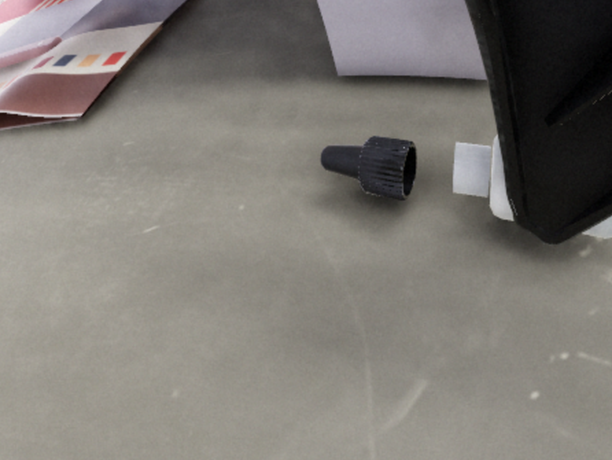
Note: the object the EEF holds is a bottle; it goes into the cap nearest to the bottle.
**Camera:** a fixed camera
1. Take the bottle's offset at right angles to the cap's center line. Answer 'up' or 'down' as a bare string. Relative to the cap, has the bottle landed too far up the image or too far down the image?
up
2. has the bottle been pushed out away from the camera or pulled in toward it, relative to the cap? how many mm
pulled in toward the camera, 7.0 mm
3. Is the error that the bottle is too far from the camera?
No
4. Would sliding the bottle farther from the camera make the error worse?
No
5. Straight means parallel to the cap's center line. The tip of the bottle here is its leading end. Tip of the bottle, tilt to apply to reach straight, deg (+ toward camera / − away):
-6°
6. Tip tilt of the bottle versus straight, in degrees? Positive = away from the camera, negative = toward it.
-6°
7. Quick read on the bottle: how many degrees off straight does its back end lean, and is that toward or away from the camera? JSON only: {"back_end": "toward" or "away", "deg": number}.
{"back_end": "away", "deg": 6}
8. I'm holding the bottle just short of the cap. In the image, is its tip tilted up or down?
Down
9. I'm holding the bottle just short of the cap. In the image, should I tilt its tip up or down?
Up
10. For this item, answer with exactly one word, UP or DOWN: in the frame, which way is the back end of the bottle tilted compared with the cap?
UP
